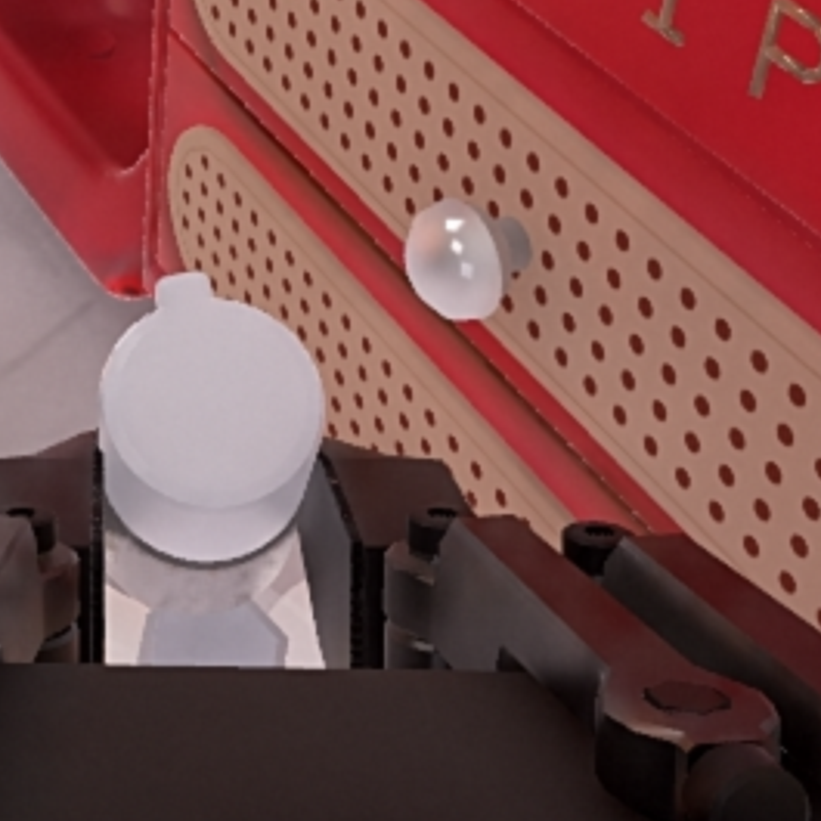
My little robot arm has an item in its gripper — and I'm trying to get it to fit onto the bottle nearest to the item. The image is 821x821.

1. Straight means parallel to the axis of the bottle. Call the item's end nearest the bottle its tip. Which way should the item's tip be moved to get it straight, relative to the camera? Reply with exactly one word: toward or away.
toward
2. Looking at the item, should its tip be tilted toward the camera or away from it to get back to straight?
toward
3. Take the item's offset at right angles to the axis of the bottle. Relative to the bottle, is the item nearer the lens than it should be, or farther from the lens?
Farther
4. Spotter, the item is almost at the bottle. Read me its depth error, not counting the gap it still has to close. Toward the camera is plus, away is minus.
-3.4 mm
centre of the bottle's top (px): [213, 648]
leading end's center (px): [194, 516]
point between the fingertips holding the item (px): [195, 453]
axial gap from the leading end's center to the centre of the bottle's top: 2.03 cm
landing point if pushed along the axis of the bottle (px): [186, 625]
